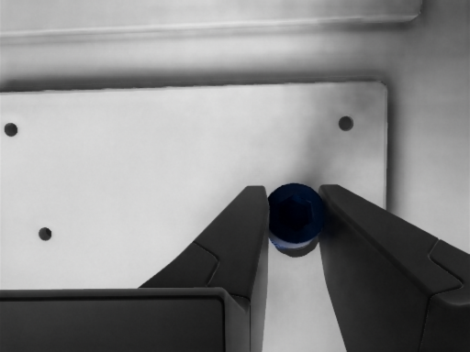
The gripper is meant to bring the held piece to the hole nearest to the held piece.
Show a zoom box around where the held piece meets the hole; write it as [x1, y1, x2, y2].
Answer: [230, 200, 360, 330]
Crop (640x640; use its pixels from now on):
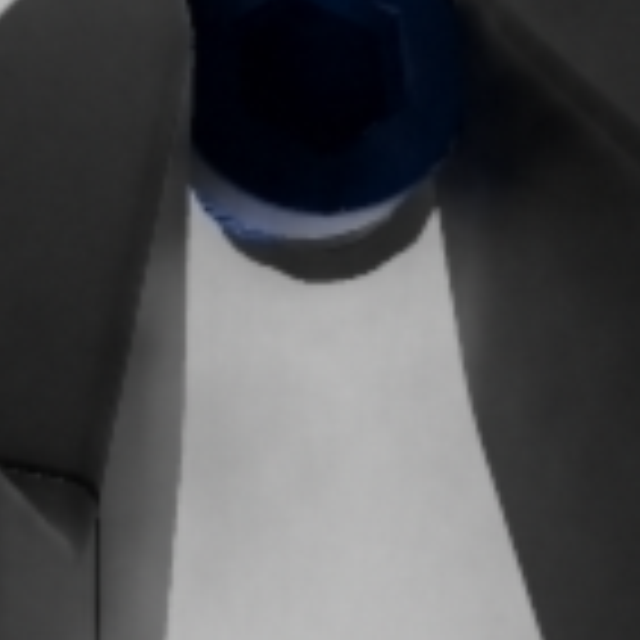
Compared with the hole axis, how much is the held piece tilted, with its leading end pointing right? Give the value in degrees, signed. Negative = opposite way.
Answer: -5.5
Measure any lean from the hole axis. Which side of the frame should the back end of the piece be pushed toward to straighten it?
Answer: Left
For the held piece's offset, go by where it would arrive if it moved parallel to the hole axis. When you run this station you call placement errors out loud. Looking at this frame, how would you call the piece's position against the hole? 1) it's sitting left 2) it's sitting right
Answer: 1
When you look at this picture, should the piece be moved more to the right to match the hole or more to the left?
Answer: right
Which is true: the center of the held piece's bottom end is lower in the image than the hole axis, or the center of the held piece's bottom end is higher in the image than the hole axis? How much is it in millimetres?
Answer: Higher, 1.4 mm
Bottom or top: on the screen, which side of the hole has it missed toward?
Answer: top
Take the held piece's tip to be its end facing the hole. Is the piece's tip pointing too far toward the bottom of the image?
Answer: Yes
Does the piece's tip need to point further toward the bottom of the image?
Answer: No
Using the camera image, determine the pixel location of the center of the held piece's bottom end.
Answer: (261, 161)
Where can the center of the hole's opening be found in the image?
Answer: (319, 173)
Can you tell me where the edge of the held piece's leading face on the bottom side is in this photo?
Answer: (263, 241)
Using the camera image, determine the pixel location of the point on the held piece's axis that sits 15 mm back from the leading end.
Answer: (289, 114)
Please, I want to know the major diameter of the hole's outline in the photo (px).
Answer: 166 px
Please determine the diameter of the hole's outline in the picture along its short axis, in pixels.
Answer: 157 px
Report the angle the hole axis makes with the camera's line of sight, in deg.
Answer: 14.1°
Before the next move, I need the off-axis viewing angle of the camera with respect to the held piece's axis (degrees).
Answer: 9.8°
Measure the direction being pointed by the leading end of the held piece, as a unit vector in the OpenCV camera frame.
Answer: [0.01, 0.26, 0.97]
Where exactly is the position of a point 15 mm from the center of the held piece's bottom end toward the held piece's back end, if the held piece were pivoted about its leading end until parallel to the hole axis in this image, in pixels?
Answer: (256, 239)
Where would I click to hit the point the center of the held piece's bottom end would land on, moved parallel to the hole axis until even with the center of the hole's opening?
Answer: (262, 146)
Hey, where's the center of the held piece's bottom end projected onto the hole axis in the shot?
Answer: (320, 189)
